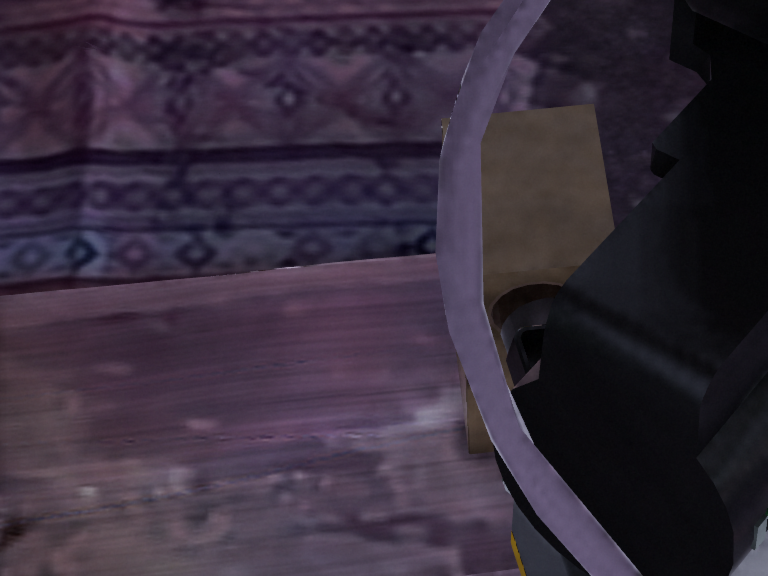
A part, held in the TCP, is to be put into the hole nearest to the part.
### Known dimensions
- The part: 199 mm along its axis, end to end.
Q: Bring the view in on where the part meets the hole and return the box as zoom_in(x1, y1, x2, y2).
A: zoom_in(440, 220, 600, 380)
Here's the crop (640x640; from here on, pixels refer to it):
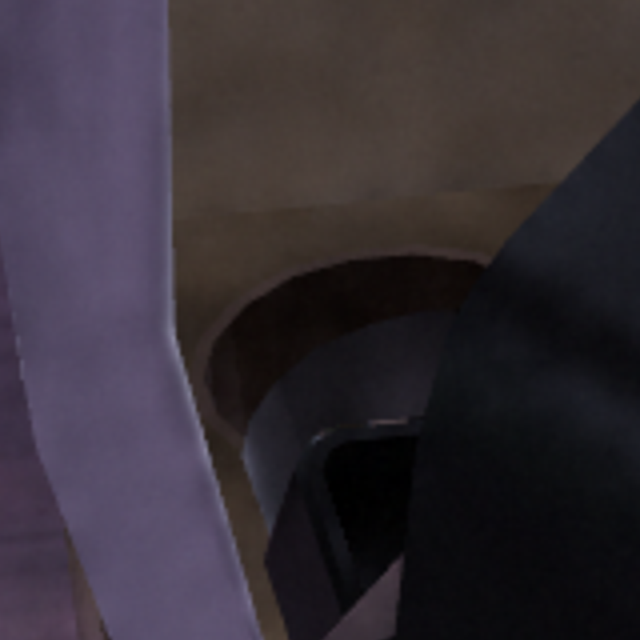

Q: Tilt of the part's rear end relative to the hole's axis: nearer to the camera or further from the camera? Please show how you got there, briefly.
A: Leading end at (400, 417)
10 mm back along its center line: (441, 525)
If it were straight, that would be at (417, 533)
The difference has a component of 2.3 px nearer to the camera
At about 8.28 px/mm, that's 2.3 / 8.28 = 0.3 mm
Its rear end leans asin(0.3 / 10) = 2° that way, so its leading end points further from the camera
=> nearer

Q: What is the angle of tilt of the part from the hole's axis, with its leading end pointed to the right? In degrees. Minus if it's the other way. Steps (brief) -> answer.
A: Leading end at (400, 417)
10 mm back along its center line: (441, 525)
If it were straight, that would be at (417, 533)
The difference has a component of 25.1 px to the right
At about 14.43 px/mm, that's 25.1 / 14.43 = 1.7 mm
Its rear end leans asin(1.7 / 10) = 10° that way, so its leading end points to the left
=> -10

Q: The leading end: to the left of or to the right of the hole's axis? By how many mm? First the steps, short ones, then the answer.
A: Leading end at (400, 417), hole at (383, 360)
Gap along the axis ≈ 6.2 mm
Pushed straight in, it lands at (390, 346)
Its miss has a component of 8.9 px to the right
Scale that way ≈ 14.26 px/mm
Offset = 8.9 / 14.26 = 0.6 mm
=> 0.6 mm right

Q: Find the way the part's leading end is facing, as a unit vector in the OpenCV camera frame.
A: [-0.25, -0.74, 0.62]

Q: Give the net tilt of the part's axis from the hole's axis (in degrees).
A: 10
